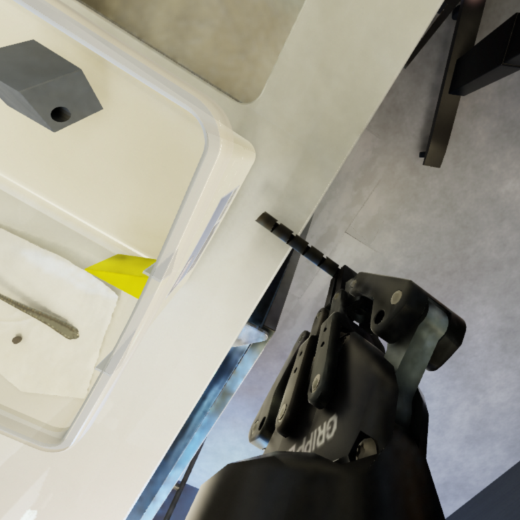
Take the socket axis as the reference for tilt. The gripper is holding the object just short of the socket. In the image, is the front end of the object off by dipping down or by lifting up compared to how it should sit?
up
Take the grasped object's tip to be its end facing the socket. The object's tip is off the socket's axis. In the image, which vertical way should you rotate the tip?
Down
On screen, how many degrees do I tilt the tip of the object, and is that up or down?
5°, down
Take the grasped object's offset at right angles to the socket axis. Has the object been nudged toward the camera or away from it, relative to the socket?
Away from it
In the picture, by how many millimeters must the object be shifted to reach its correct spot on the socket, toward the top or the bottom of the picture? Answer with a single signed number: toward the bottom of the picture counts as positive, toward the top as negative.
+10.8 mm
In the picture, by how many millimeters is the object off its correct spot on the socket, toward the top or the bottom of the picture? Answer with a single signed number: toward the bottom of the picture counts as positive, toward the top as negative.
-10.8 mm
